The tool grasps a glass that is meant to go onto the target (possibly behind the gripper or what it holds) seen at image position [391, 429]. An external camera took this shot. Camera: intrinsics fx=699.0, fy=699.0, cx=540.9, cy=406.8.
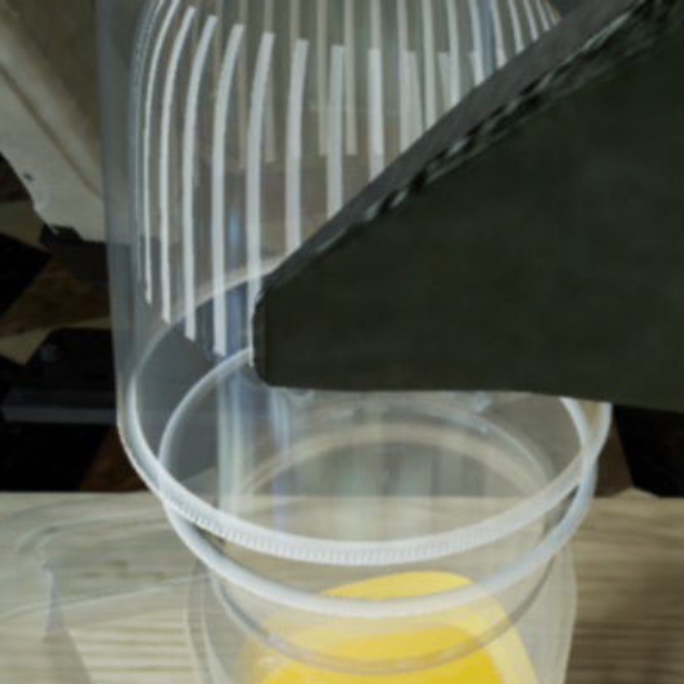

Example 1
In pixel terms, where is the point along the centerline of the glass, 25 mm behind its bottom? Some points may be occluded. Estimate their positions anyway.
(380, 259)
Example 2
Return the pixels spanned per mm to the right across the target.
5.7
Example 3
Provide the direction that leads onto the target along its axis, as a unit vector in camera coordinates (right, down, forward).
[-0.14, 0.76, 0.63]
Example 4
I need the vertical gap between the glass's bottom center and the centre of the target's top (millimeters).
2.5 mm
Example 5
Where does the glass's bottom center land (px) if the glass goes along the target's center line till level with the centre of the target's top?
(382, 384)
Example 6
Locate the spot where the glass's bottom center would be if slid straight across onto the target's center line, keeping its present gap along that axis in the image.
(392, 418)
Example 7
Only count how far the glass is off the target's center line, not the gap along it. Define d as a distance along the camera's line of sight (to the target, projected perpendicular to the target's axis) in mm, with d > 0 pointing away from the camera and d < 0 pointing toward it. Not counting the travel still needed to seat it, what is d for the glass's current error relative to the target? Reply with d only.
13.0
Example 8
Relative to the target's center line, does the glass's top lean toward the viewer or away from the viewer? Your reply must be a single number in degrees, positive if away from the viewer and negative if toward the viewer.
-2
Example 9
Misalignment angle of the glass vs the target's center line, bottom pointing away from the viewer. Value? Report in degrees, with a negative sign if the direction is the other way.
2
